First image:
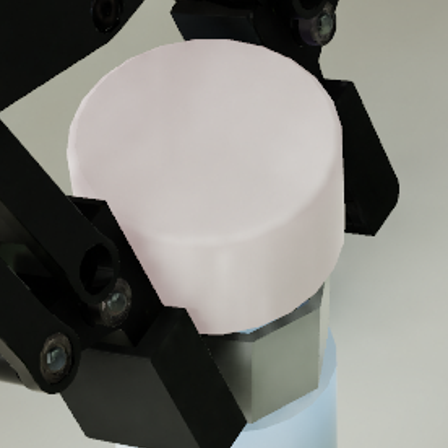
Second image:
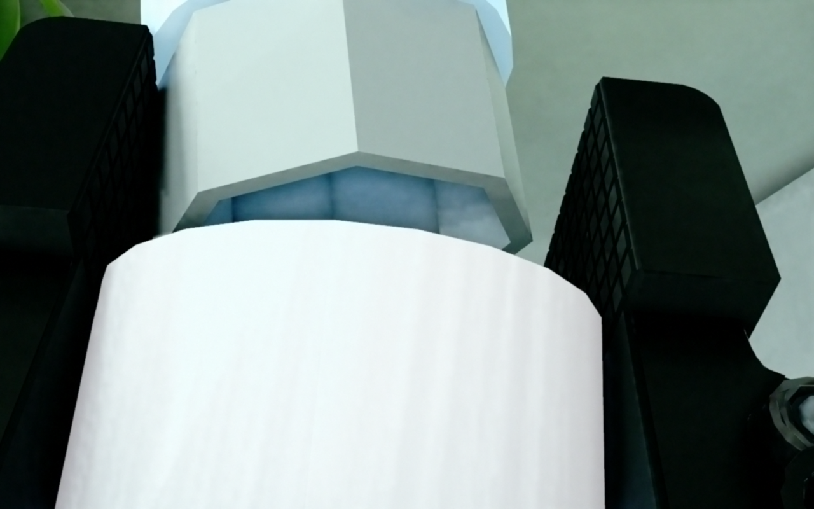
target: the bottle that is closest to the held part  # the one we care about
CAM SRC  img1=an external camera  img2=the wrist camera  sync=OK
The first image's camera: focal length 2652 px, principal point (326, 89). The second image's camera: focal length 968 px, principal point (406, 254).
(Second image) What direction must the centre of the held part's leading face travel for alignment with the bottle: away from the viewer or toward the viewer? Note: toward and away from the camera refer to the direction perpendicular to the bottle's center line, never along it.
Away
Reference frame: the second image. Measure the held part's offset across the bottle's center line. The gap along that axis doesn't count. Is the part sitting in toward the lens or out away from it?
in
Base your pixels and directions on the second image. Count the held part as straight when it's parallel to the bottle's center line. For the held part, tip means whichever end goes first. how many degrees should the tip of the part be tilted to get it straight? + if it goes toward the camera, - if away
-2°
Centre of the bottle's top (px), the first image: (226, 268)
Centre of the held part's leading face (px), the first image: (212, 227)
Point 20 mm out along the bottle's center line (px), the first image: (225, 132)
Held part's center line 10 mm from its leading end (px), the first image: (207, 170)
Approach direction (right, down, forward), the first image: [-0.02, 0.78, 0.62]
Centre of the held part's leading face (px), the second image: (352, 324)
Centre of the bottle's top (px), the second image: (348, 251)
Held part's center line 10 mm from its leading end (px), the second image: (337, 490)
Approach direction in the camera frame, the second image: [-0.11, -0.90, 0.42]
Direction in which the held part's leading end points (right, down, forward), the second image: [0.06, -0.92, 0.39]
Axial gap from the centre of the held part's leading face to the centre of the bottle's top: 5.7 mm
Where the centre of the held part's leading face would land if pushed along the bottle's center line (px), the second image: (344, 240)
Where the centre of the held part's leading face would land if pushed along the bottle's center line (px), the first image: (212, 265)
